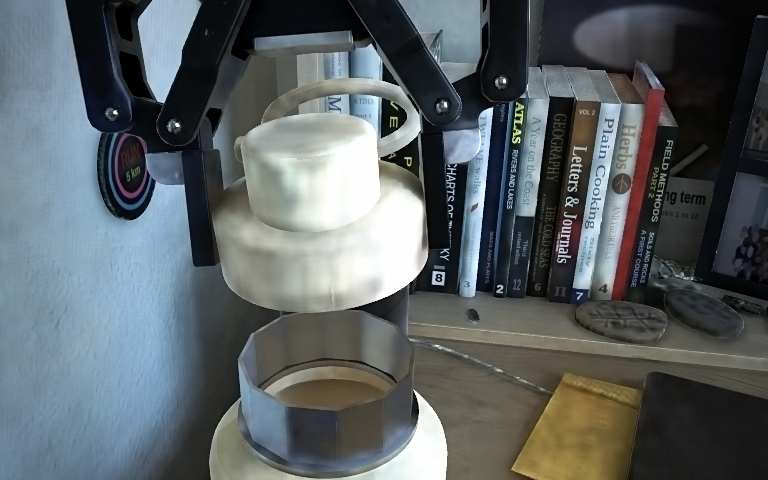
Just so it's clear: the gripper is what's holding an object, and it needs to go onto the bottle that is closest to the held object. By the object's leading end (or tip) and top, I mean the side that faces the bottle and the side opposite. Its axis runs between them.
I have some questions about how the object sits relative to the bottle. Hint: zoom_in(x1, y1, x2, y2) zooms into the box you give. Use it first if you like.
zoom_in(130, 30, 560, 460)
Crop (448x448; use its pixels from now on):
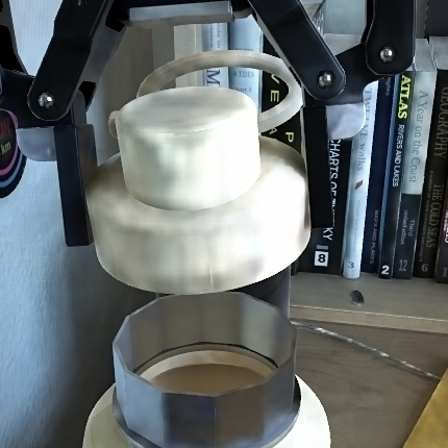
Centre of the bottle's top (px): (207, 337)
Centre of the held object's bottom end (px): (204, 236)
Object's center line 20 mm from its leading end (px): (198, 181)
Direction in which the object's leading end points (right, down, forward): [0.06, 0.88, 0.47]
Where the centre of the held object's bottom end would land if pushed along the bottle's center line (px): (206, 327)
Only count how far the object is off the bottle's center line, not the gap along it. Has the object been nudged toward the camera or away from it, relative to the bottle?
Away from it
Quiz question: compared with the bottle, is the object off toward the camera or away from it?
Away from it
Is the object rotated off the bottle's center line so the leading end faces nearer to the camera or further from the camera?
Further
